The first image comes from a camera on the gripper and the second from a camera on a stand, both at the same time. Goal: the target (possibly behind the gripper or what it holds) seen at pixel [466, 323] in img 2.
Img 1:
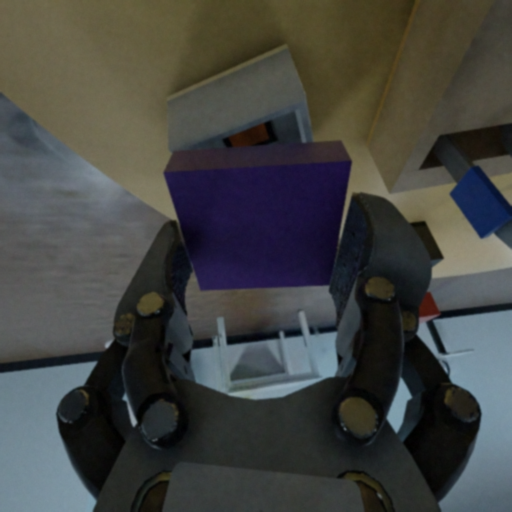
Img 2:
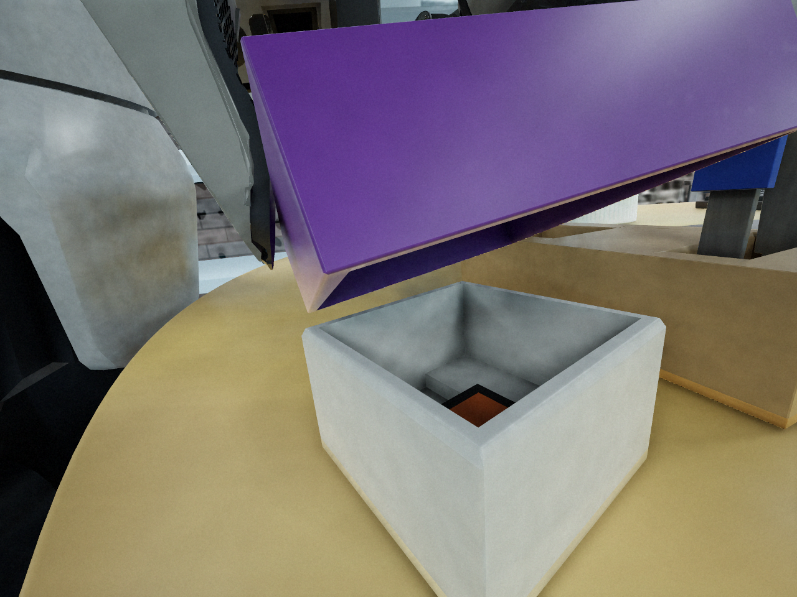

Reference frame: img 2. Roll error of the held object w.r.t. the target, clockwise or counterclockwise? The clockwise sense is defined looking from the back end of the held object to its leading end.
Clockwise
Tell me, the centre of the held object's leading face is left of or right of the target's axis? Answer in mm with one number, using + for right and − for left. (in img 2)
3
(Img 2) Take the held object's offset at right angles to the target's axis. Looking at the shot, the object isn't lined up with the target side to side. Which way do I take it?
Left
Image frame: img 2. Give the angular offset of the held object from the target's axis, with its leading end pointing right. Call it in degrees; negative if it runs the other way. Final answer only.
17
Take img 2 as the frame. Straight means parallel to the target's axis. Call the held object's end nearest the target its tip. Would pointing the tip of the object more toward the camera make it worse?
Yes
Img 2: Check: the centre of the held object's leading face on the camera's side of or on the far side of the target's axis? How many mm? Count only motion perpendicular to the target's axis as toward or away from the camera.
Camera's side, 7 mm
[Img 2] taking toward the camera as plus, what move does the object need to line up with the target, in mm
-7 mm
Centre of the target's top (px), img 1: (256, 174)
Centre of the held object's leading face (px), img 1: (260, 214)
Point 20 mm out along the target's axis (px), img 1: (263, 207)
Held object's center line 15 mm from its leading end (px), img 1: (261, 235)
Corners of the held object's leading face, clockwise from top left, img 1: (172, 150), (342, 139), (325, 261), (204, 266)
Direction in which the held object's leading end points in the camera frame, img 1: [0.01, -0.69, 0.72]
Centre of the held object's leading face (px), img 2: (479, 249)
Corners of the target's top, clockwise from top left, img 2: (300, 328), (461, 279), (666, 317), (481, 454)
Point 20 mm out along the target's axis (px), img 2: (463, 235)
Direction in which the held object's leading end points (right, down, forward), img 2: [0.33, 0.94, 0.01]
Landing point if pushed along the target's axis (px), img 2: (481, 335)
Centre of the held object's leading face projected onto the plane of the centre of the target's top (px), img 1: (254, 185)
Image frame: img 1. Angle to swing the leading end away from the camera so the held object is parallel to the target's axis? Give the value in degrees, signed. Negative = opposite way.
-20
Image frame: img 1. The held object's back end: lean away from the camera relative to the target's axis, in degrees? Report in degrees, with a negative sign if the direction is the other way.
-20
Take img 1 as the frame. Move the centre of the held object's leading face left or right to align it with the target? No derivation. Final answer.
Right
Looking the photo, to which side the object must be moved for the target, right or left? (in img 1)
Right
